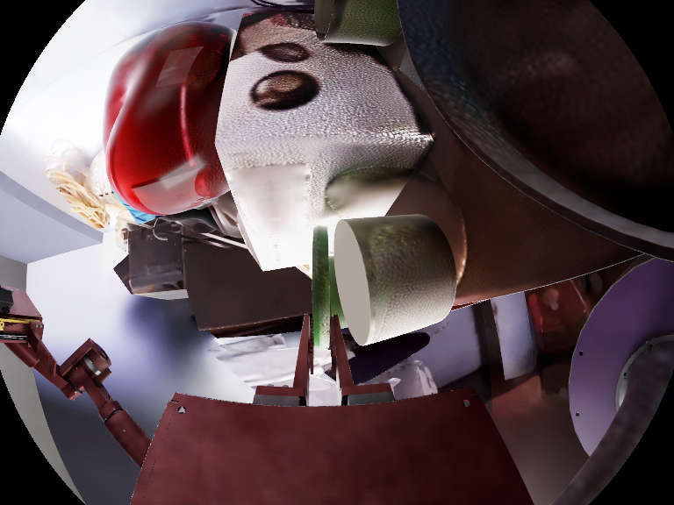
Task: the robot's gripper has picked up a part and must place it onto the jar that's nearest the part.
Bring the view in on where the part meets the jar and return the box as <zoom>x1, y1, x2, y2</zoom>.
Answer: <zoom>210, 190, 440, 420</zoom>
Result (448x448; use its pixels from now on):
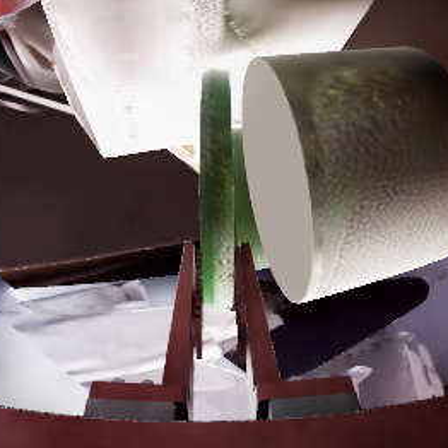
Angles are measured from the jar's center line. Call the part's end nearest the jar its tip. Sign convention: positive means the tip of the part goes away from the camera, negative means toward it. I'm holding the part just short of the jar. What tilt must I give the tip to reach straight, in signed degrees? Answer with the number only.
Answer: 7
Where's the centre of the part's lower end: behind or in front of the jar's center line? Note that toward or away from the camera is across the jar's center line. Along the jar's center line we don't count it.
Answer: Behind
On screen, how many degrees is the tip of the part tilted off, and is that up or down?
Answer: 9°, down
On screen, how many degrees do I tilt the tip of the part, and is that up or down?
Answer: 9°, up
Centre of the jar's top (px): (269, 181)
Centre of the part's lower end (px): (229, 189)
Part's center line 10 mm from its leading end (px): (209, 189)
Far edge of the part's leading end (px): (226, 191)
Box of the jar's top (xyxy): [241, 56, 313, 303]
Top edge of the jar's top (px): (249, 61)
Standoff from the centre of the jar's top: 14 mm
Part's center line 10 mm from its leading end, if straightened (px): (209, 192)
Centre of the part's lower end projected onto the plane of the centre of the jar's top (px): (257, 184)
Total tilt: 11°
